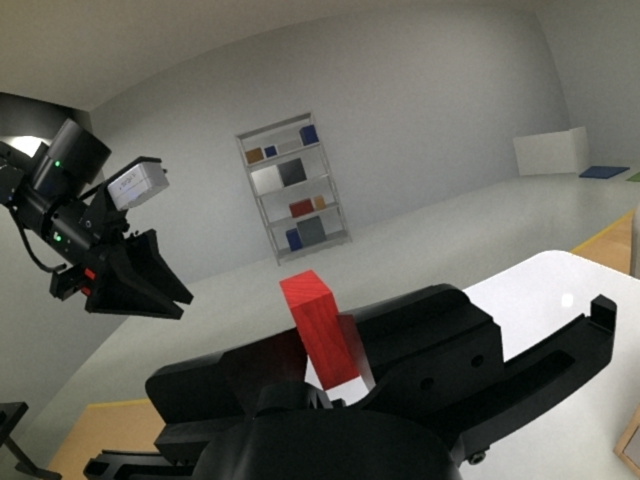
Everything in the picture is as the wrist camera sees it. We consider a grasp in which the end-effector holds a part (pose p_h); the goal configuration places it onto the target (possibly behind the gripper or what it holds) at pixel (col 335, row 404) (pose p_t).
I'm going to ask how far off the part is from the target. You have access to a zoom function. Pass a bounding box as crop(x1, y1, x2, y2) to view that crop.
crop(260, 280, 400, 420)
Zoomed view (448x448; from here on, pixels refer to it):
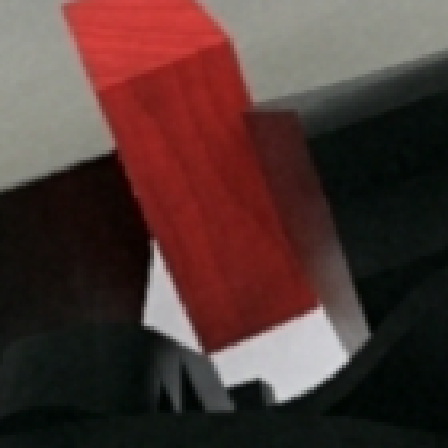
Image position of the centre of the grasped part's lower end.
[227, 268]
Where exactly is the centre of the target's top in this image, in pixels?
[240, 398]
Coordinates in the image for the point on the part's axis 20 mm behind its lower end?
[191, 173]
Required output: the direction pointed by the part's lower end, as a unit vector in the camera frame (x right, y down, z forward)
[0.30, 0.93, 0.21]
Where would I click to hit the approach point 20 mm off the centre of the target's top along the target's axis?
[209, 325]
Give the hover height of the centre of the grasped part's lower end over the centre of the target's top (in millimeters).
31
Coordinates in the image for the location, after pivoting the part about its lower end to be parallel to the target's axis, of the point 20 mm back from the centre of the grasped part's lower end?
[192, 175]
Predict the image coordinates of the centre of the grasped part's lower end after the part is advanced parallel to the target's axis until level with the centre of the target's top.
[274, 387]
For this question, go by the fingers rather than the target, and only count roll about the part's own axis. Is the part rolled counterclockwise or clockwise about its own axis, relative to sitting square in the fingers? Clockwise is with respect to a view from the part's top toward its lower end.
counterclockwise
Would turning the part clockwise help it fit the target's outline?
Yes.
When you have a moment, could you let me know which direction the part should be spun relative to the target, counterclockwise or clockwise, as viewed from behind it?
Clockwise
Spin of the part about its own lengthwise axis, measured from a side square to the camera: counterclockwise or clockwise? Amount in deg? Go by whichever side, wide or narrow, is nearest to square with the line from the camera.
4° counterclockwise
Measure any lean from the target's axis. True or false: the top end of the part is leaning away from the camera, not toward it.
True
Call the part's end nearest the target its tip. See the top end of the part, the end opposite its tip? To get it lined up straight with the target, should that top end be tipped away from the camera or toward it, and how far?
Toward the camera, 2 degrees.
